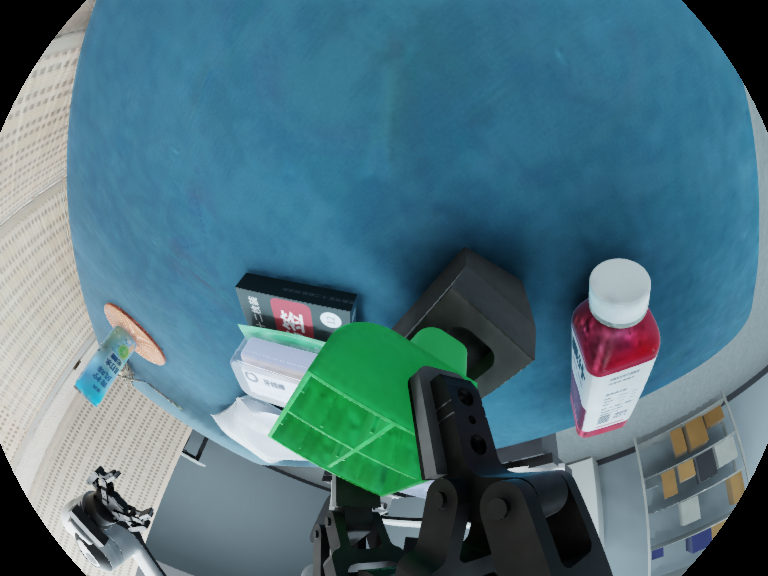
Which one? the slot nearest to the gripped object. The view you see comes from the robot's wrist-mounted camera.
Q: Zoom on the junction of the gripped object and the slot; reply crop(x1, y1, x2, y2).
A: crop(280, 260, 590, 570)
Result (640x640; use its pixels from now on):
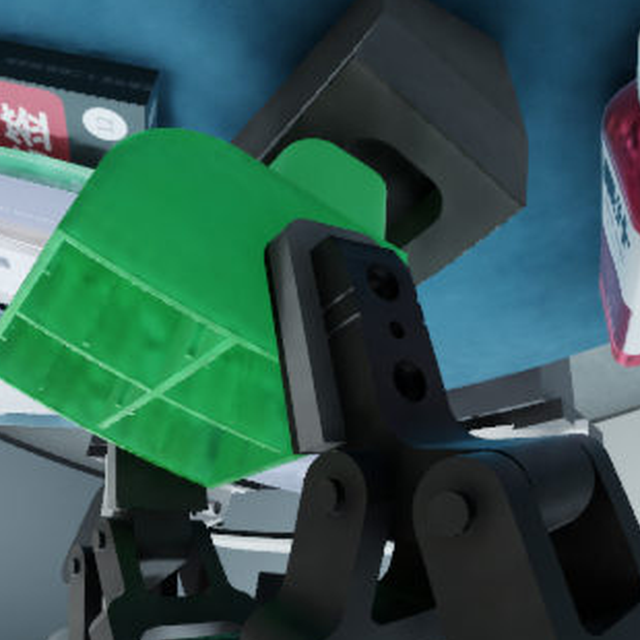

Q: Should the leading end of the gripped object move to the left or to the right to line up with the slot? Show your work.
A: Leading end at (282, 226), slot at (335, 232)
Gap along the axis ≈ 4.7 mm
Pushed straight in, it lands at (289, 216)
Its miss has a component of 47.9 px to the left
Scale that way ≈ 3.83 px/mm
Offset = 47.9 / 3.83 = 12.5 mm
So: right

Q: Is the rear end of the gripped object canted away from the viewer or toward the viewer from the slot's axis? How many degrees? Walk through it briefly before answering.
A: If it were straight, the gripped object would be seen about 43° from end-on
It's seen about 45° from end-on
Its rear end leans 45 - 43 = 2° away from the viewer, so its leading end points toward the viewer
So: away, 2 degrees

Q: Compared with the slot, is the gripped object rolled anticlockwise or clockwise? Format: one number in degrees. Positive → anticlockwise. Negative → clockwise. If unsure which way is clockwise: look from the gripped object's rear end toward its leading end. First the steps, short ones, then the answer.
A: Across its leading end, its midline runs from (237, 199) to (325, 252)
Matched to the slot, that would run from (237, 199) to (326, 252)
So it's rolled about 0°
So: 0

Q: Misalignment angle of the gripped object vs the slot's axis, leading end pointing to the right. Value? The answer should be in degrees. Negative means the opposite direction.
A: -14

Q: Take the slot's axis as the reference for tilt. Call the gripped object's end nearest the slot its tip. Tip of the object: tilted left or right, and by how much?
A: Left by 14°

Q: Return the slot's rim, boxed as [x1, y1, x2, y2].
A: [245, 137, 442, 306]

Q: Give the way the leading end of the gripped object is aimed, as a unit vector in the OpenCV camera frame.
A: [0.25, -0.46, 0.85]

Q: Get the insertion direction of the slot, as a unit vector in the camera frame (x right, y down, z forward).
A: [0.46, -0.35, 0.82]

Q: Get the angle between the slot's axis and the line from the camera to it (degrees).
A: 41 degrees

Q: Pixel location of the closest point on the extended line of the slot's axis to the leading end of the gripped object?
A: (329, 243)

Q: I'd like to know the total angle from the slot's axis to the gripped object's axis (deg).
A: 14 degrees

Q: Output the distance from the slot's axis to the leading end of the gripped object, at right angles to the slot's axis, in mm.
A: 12.9 mm
